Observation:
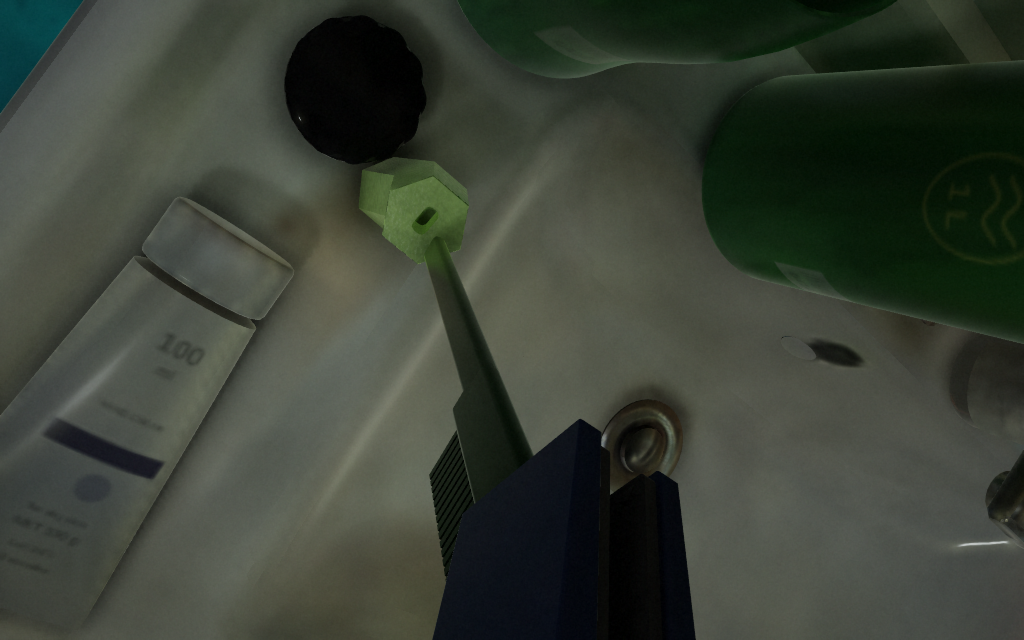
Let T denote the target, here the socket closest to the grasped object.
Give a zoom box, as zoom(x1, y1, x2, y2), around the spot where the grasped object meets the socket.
zoom(370, 190, 480, 300)
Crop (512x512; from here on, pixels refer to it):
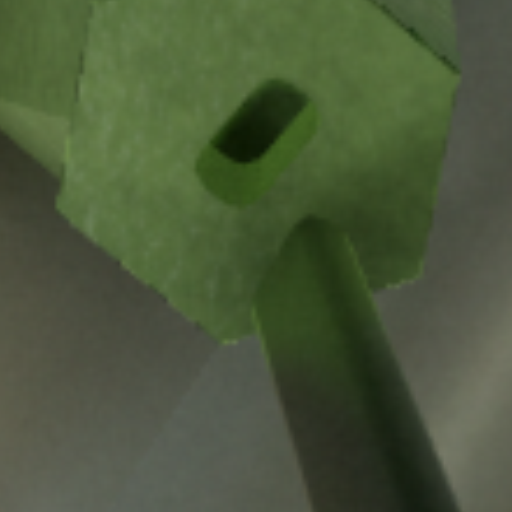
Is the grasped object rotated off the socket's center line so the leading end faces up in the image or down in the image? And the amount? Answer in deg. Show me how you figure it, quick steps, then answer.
Leading end at (298, 270)
50 mm back along its center line: (362, 454)
If it were straight, that would be at (288, 473)
The difference has a component of 16.3 px up in the image
At about 15.63 px/mm, that's 16.3 / 15.63 = 1.0 mm
Its back end leans asin(1.0 / 50) = 1° that way, so its leading end points down in the image
Final answer: Down, 1°
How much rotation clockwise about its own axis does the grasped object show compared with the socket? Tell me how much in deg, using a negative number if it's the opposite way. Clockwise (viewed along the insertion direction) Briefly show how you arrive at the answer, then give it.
Across its leading end, its midline runs from (268, 323) to (328, 217)
Matched to the socket, that would run from (258, 317) to (338, 223)
So it's rolled about 11° counterclockwise
Final answer: -11
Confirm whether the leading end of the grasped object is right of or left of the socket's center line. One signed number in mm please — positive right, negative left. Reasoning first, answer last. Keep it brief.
Leading end at (298, 270), socket at (257, 143)
Gap along the axis ≈ 3.2 mm
Pushed straight in, it lands at (298, 259)
Its miss has a component of 37.5 px right
Scale that way ≈ 13.7 px/mm
Offset = 37.5 / 13.7 = 2.7 mm
Final answer: 2.7
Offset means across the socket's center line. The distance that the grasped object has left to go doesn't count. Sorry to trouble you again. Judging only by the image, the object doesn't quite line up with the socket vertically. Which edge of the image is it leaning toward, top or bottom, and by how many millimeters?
Bottom, 8.8 mm
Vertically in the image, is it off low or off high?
Low
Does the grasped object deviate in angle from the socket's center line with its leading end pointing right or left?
Left
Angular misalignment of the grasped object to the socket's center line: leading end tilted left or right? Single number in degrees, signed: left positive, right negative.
5
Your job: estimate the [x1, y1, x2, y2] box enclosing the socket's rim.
[195, 78, 319, 207]
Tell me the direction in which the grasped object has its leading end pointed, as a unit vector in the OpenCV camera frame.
[-0.16, -0.30, 0.94]
